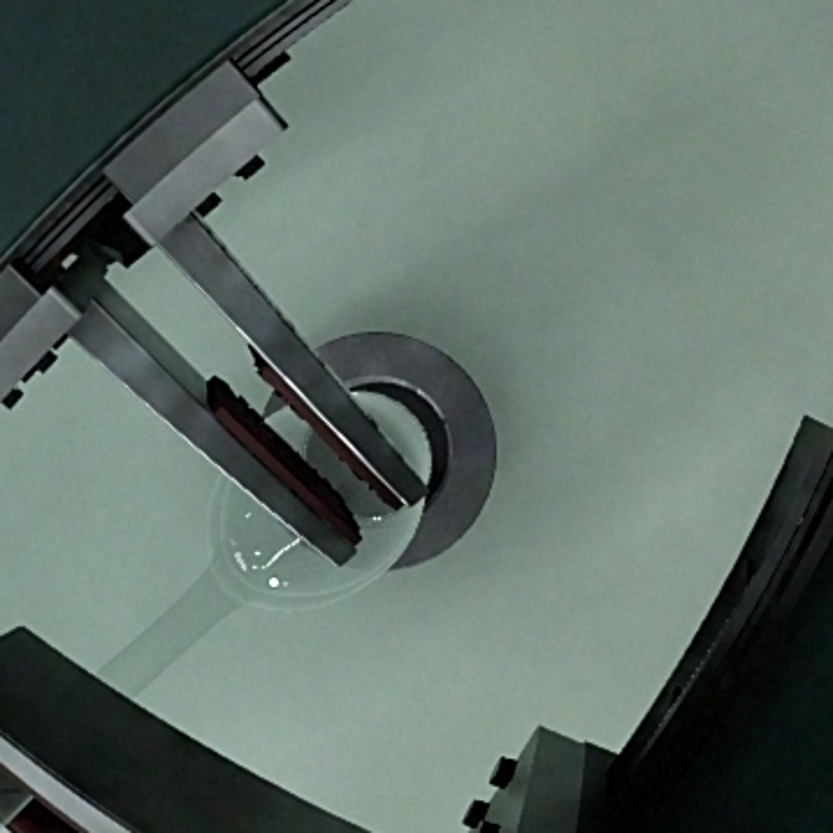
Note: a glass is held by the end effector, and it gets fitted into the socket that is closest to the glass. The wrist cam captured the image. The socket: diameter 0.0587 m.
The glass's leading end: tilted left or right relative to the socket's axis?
Right

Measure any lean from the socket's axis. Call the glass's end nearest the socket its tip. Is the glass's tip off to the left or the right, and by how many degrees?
The right, 10°

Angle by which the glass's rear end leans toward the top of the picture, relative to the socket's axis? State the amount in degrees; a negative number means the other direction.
-12
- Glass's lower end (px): (365, 457)
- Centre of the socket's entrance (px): (375, 452)
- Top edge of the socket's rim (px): (375, 375)
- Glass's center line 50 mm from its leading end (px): (322, 497)
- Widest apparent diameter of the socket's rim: 154 px
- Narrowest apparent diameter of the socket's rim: 153 px
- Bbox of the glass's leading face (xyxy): [302, 391, 431, 521]
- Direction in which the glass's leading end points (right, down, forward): [0.27, -0.18, 0.95]
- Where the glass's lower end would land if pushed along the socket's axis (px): (367, 457)
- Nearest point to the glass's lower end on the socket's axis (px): (373, 453)
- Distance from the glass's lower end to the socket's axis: 0.34 cm
